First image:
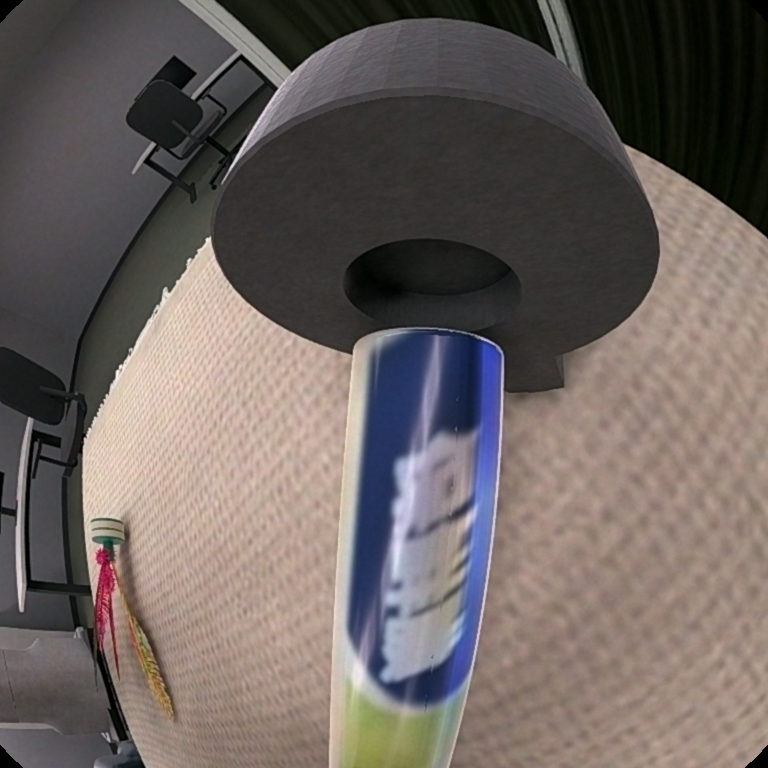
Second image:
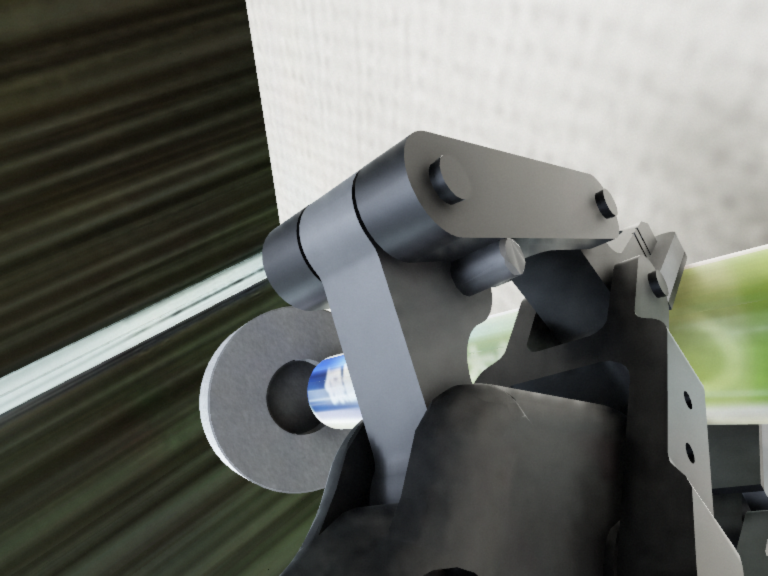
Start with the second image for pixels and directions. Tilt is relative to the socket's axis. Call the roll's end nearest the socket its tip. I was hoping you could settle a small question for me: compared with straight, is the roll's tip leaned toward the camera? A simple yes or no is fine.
Yes
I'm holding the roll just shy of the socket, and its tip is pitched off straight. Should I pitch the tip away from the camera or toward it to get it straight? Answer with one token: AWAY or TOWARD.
AWAY
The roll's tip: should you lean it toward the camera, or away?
away
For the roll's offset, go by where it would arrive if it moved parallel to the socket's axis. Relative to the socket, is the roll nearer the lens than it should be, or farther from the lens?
Farther
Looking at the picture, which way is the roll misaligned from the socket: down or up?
Up
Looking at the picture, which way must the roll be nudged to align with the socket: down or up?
Down
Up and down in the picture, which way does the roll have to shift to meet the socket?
Down
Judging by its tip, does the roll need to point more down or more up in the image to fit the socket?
up
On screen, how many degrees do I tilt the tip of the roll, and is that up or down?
2°, up
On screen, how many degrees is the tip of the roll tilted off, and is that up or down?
2°, down
